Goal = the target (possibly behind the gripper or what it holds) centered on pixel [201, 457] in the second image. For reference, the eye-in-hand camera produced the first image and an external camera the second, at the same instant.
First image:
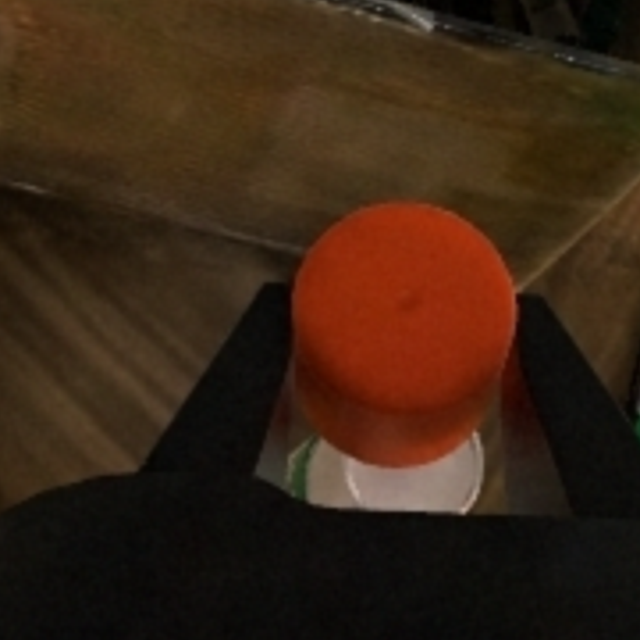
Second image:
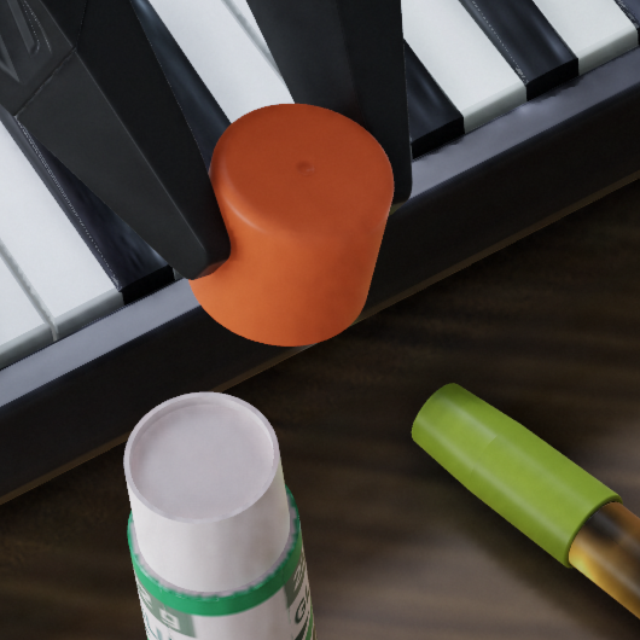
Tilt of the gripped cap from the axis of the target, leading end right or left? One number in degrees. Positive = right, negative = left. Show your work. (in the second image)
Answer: Leading end at [277, 276]
20 mm back along its center line: [300, 182]
If it were straight, that would be at [265, 193]
The difference has a component of 36.8 px right
At about 7.29 px/mm, that's 36.8 / 7.29 = 5.0 mm
Its tail end leans asin(5.0 / 20) = 14° that way, so its leading end points left
So: -14
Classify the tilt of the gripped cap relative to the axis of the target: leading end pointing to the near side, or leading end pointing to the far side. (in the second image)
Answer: near side
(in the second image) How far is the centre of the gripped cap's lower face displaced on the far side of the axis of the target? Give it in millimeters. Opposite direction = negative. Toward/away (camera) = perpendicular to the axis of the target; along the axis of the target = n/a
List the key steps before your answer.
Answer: The second image: leading end at [277, 276], target at [201, 457]
The first image: leading end at [394, 367], target at [413, 457]
Let g be the gap along the axis, d the offset away from the second image's camera, and s the offset to the right in the second image
s ≈ 14.8 mm
In the second image it looks 23.2 mm out along the axis: 0.55 g + 0.84 d - 0.02 s = 23.2
In the first image it looks 4.1 mm out along the axis: 0.38 g - 0.79 d - 0.48 s = 4.1
Solving: g = 37.1 mm, d = 3.7 mm
So: 3.7
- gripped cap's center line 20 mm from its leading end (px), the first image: [403, 310]
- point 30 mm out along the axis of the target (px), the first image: [485, 409]
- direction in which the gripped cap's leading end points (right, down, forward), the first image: [-0.05, 0.46, 0.89]
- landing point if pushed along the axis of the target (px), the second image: [297, 420]
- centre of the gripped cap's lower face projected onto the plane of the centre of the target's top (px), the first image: [319, 434]
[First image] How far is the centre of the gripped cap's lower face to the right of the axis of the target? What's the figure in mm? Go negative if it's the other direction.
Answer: -15.0
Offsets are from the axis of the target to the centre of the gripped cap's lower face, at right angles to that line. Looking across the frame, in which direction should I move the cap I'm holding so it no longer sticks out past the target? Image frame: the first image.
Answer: To the right.
